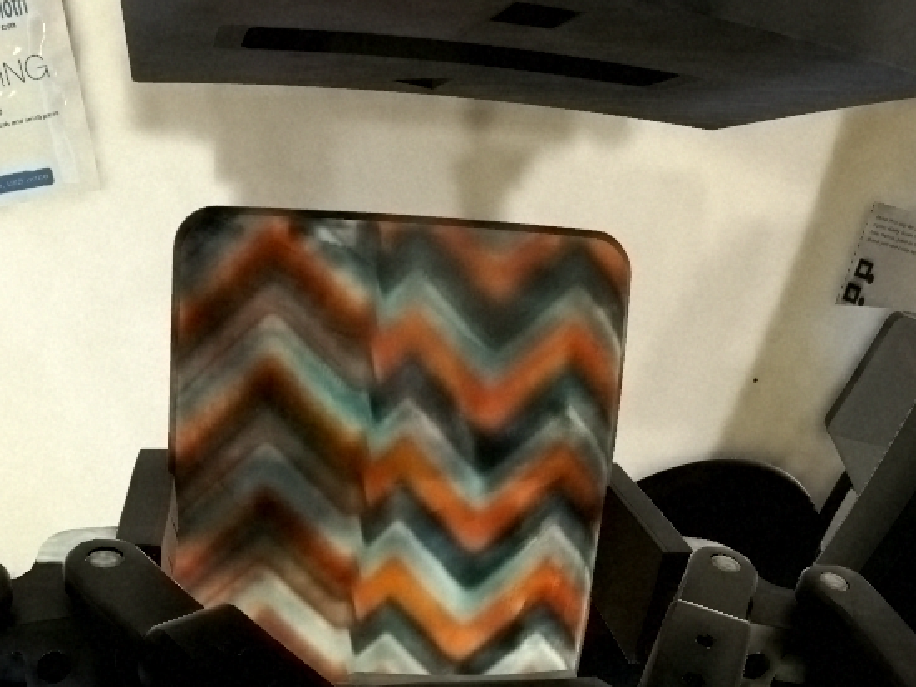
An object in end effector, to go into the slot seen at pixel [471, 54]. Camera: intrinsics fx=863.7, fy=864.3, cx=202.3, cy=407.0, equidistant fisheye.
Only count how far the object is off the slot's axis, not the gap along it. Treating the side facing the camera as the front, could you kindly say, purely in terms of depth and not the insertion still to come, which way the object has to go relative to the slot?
Toward the back
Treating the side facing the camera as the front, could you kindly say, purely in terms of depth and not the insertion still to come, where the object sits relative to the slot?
In front of it
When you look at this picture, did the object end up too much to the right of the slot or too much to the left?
left
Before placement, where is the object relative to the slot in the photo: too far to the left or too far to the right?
It's too far to the left.
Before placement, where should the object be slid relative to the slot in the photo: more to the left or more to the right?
It should be slid more to the right.
